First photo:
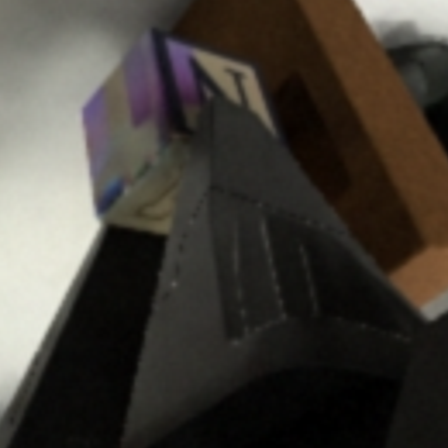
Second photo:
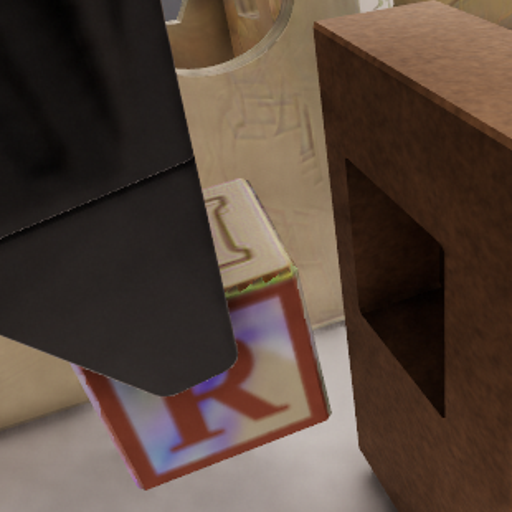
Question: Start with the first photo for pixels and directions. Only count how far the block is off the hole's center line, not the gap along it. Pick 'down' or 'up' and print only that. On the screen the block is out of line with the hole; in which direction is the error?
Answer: up

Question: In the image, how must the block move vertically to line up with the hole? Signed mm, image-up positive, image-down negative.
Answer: -1.2 mm

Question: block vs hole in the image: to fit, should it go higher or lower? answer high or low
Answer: low

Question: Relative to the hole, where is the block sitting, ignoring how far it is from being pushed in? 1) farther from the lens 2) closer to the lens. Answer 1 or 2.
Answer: 2

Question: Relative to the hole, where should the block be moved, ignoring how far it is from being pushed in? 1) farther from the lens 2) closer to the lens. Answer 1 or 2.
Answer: 1

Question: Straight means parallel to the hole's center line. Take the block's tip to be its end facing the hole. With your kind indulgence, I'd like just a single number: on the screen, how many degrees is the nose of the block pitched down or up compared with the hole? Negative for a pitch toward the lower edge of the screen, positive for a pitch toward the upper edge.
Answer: -6°

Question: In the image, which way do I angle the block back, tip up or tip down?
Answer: Tip up
